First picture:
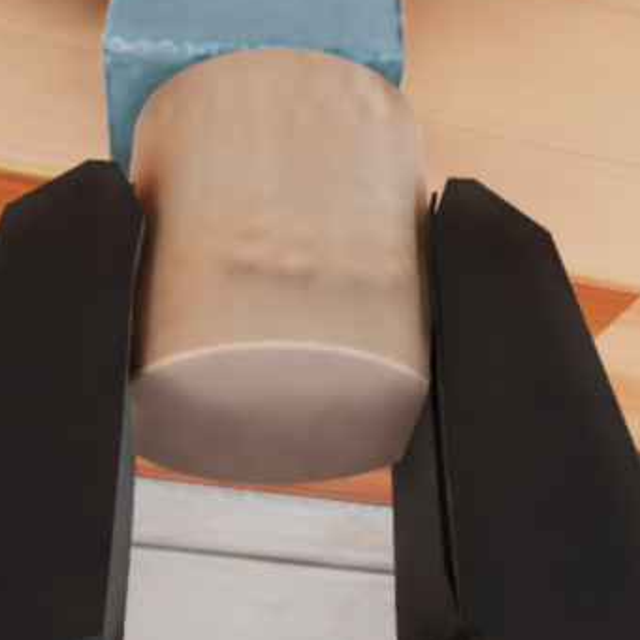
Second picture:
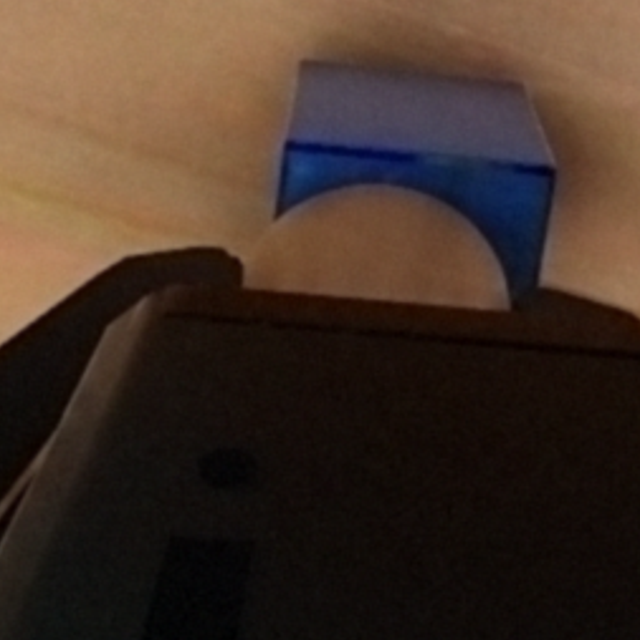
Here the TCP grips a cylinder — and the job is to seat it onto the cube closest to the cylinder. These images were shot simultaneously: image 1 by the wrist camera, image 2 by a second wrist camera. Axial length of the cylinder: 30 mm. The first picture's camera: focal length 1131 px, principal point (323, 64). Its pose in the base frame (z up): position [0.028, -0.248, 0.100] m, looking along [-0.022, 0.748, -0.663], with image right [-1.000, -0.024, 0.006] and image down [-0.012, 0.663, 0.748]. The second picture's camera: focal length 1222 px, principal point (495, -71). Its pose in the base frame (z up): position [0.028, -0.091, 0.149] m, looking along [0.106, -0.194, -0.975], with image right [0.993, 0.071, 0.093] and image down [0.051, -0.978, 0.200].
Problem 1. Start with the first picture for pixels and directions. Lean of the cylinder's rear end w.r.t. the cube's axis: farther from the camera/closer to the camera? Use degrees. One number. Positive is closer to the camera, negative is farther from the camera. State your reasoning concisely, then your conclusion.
Leading end at (278, 138)
30 mm back along its center line: (275, 420)
If it were straight, that would be at (271, 417)
The difference has a component of 2.6 px farther from the camera
At about 5.04 px/mm, that's 2.6 / 5.04 = 0.5 mm
Its rear end leans asin(0.5 / 30) = 1° that way, so its leading end points closer to the camera
Answer: -1
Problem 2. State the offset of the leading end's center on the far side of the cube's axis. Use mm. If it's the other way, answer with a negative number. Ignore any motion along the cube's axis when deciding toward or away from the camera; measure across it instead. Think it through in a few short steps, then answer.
The first picture: leading end at (278, 138), cube at (247, 148)
The second picture: leading end at (371, 310), cube at (403, 287)
Let g be the gap along the axis, d the offset away from the first picture's camera, and s the offset to the right in the first picture
s ≈ 3.2 mm
In the first picture it looks -1.2 mm out along the axis: 0.8 g + 0.6 d - 0.01 s = -1.2
In the second picture it looks 2.2 mm out along the axis: 0.47 g - 0.88 d - 0.12 s = 2.2
Solving: g = 0.5 mm, d = -2.7 mm
Answer: -2.7
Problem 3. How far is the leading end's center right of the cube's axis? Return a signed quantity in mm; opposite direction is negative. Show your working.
Leading end at (278, 138), cube at (247, 148)
Gap along the axis ≈ 0.5 mm
Pushed straight on, it lands at (278, 134)
Its miss has a component of 30.7 px right
Scale that way ≈ 9.66 px/mm
Offset = 30.7 / 9.66 = 3.2 mm
Answer: 3.2
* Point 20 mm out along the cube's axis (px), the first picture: (239, 320)
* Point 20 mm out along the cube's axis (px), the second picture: (407, 394)
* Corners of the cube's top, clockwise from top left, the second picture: (280, 138), (560, 166), (518, 425), (249, 405)
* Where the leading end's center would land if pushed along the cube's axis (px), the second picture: (371, 308)
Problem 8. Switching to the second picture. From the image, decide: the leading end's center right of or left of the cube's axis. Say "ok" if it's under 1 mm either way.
Left
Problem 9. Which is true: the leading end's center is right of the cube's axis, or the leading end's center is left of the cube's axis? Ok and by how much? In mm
Left, 3.4 mm
